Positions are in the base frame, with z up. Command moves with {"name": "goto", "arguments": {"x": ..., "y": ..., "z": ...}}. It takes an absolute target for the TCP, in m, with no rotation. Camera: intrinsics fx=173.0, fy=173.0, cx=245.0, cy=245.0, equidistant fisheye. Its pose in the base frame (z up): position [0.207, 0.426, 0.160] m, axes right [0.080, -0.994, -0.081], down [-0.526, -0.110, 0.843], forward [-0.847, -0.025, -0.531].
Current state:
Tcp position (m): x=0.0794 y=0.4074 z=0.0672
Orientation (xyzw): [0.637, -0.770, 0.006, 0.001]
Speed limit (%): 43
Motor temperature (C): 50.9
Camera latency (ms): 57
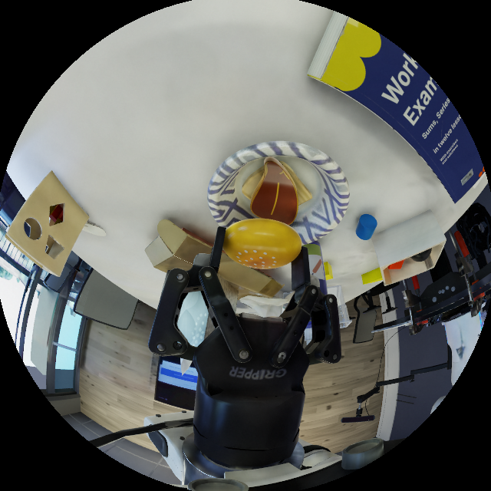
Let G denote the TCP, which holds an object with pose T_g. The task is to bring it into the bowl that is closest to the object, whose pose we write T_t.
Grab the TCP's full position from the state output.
x=0.0794 y=0.4074 z=0.0672

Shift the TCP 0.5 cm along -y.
{"name": "goto", "arguments": {"x": 0.0794, "y": 0.4024, "z": 0.0672}}
